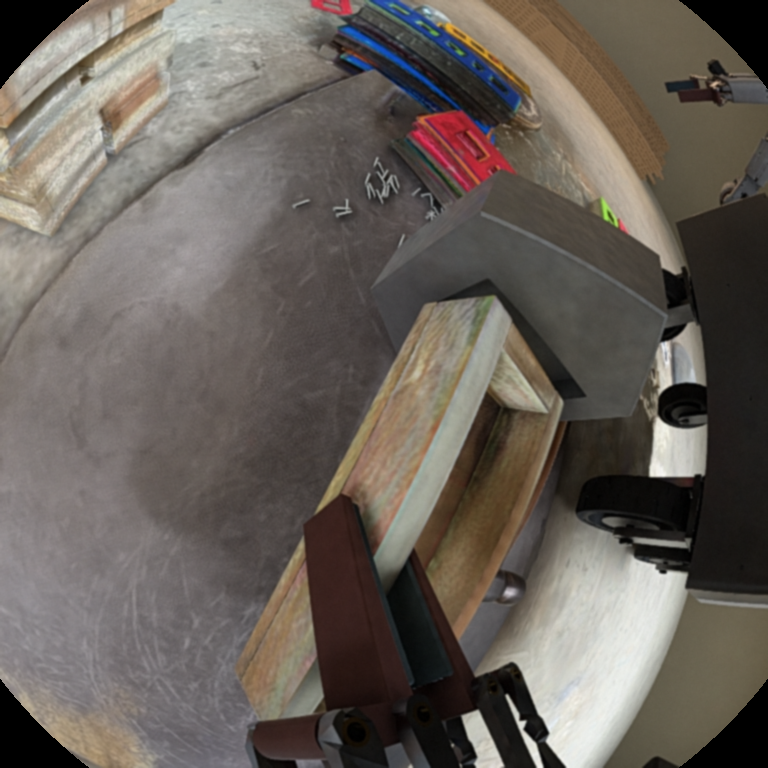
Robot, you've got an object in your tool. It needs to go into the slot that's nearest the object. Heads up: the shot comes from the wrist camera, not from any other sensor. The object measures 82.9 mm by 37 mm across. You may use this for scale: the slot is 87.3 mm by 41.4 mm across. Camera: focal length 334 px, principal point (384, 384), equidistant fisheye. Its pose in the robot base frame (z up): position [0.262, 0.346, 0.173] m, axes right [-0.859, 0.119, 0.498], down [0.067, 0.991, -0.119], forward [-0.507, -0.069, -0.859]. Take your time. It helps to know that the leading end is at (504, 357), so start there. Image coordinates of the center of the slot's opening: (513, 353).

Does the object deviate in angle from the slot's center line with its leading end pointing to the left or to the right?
Right

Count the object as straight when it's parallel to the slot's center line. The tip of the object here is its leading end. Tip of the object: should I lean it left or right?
Left.

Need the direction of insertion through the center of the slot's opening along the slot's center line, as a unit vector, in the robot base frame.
[-0.61, -0.79, 0.00]

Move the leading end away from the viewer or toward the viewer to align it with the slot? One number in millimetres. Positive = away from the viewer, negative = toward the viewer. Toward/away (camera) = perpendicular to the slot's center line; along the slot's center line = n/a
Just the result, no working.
5

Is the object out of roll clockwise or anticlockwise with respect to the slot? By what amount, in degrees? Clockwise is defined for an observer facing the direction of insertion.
12° clockwise

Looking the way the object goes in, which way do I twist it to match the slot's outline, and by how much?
Counterclockwise, 12°

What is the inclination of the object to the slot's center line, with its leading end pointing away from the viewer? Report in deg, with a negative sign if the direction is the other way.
-6

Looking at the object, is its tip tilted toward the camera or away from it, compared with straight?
toward

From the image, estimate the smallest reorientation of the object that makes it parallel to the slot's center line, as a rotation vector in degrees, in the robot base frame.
[5, -4, -2]

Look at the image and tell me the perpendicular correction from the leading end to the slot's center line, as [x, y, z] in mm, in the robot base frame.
[-4.8, 3.7, -1.3]
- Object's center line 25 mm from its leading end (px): (485, 404)
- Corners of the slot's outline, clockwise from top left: (425, 308), (488, 277), (587, 397), (526, 403)
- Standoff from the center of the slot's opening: 7 mm
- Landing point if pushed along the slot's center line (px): (507, 345)
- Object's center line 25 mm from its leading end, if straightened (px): (488, 403)
